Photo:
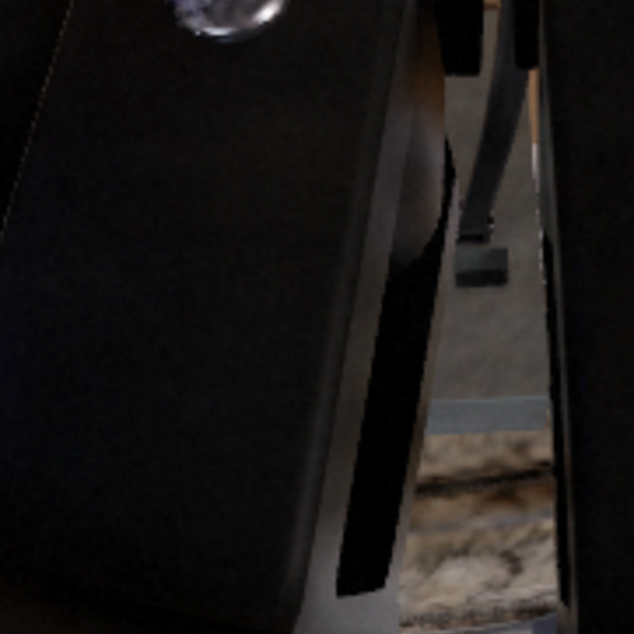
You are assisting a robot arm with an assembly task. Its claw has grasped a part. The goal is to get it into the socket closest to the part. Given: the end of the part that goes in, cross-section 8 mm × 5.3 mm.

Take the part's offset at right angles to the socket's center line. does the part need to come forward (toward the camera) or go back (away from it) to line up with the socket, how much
back, 2 mm
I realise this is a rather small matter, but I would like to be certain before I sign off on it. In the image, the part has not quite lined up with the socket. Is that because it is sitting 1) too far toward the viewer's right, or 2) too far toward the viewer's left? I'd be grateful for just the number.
2
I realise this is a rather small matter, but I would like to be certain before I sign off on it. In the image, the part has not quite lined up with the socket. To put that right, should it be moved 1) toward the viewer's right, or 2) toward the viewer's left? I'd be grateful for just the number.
1
